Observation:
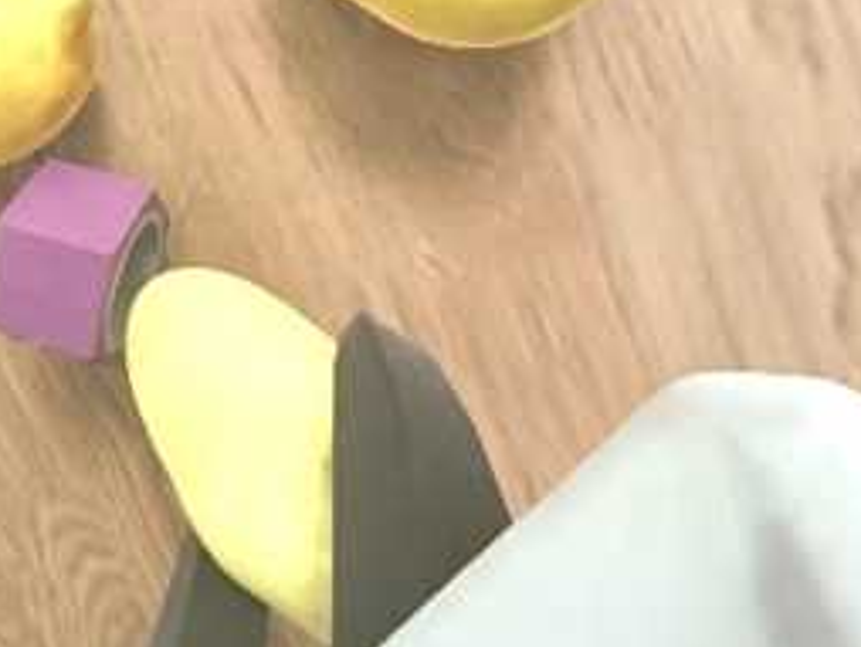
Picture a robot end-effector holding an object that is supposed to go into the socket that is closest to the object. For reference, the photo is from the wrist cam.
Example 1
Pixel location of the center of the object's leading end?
(151, 286)
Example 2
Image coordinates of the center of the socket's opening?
(135, 281)
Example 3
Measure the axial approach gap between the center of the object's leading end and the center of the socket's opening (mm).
6.0 mm
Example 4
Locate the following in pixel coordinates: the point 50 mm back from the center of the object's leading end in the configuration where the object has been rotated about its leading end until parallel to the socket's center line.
(319, 334)
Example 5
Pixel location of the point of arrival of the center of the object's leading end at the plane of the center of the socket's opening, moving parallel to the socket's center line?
(132, 280)
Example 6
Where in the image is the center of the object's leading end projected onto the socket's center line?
(154, 286)
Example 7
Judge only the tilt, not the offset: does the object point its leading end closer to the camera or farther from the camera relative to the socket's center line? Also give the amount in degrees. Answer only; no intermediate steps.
farther, 13°
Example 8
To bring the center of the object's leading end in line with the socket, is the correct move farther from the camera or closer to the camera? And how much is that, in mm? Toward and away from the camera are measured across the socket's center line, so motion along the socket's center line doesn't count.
Can't tell exactly from this view: probably between 2.0 mm closer and 14.0 mm farther. I'd look again from closer, or from another side.
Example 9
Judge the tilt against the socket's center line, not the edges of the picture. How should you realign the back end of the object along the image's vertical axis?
Tilt it up
